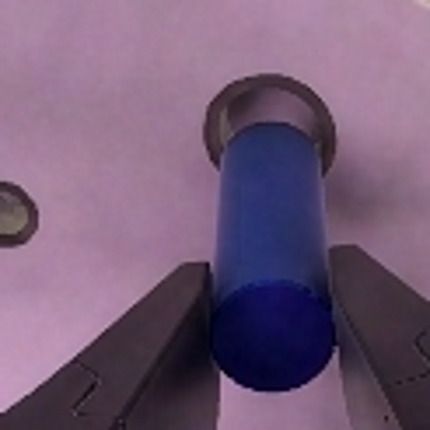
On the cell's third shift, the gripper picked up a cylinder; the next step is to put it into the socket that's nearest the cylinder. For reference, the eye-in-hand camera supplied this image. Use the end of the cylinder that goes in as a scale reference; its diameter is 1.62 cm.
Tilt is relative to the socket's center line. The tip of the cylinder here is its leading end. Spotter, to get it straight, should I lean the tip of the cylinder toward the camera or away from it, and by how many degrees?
Toward the camera, 7°

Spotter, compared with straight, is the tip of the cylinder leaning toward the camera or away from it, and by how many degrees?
Away from the camera, 7°

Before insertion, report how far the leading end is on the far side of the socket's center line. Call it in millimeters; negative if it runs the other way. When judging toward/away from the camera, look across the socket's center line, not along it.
3.5

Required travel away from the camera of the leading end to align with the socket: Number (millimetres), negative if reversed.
-3.5

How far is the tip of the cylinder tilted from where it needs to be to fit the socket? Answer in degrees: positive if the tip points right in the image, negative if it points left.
-8°

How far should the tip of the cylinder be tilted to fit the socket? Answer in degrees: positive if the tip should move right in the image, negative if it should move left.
+8°

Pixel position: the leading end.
(270, 166)

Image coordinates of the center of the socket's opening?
(269, 135)

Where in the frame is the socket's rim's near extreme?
(284, 89)

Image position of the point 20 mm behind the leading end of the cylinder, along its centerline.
(271, 226)

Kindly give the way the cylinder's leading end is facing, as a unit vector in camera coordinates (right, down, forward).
[-0.04, -0.23, 0.97]

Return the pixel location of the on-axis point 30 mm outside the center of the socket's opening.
(236, 236)

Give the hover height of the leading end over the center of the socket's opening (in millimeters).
3.1

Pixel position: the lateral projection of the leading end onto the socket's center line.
(266, 145)

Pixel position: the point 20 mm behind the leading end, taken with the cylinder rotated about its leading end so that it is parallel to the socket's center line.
(248, 234)

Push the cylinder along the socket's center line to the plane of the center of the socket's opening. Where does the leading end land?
(273, 156)
